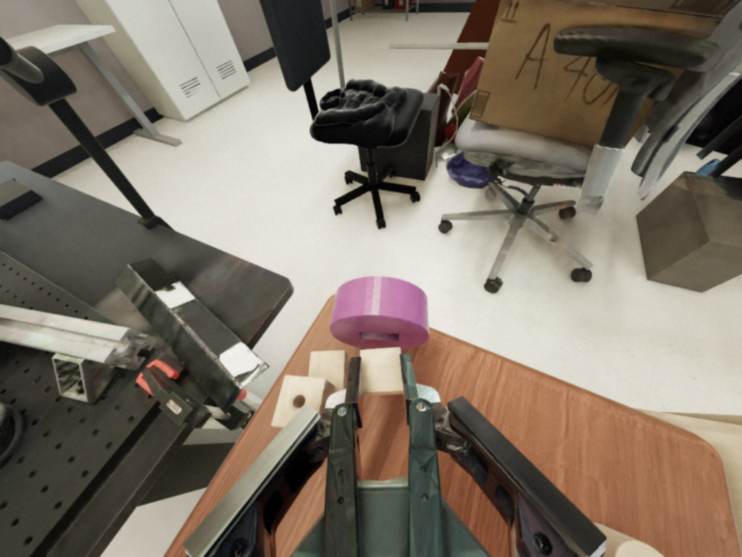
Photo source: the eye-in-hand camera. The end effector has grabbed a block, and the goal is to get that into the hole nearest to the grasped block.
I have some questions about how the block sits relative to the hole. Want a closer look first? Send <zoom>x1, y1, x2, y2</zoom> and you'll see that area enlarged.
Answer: <zoom>320, 290, 430, 400</zoom>
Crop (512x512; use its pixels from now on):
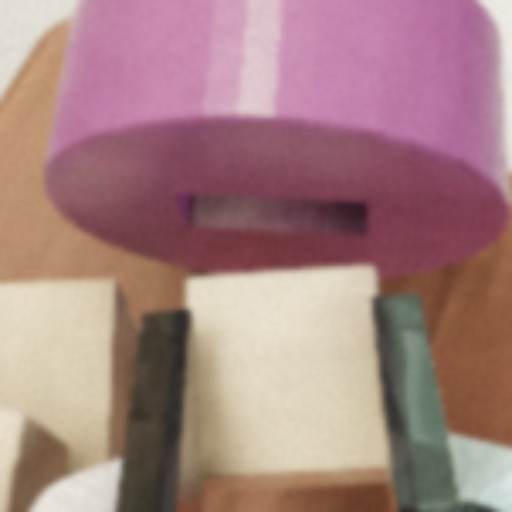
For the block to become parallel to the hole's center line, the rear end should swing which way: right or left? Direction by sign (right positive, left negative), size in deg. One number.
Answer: -7
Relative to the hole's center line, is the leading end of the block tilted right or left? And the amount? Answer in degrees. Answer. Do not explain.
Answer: left, 7°
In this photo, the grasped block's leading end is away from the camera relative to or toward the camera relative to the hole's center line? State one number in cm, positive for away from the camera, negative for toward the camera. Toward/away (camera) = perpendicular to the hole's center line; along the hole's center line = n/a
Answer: -0.22
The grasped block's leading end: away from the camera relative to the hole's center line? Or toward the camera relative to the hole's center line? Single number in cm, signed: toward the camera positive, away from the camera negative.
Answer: 0.22
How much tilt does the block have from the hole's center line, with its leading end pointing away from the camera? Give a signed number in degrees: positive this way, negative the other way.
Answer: 1
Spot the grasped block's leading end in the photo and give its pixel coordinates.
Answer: (282, 283)
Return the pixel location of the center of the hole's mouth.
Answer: (273, 214)
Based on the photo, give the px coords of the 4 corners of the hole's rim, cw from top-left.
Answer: (174, 193), (367, 202), (367, 235), (186, 226)
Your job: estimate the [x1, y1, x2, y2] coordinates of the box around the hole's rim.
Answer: [174, 193, 367, 235]
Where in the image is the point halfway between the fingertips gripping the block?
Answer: (285, 350)
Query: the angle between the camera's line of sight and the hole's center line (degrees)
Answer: 71°
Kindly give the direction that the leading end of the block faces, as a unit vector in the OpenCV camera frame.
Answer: [-0.04, -0.83, 0.55]
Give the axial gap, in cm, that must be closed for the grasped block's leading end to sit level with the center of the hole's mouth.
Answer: 1.19 cm
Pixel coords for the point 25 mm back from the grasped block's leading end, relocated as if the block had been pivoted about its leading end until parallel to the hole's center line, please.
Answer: (272, 450)
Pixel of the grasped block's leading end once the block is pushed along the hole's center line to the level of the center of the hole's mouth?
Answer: (287, 211)
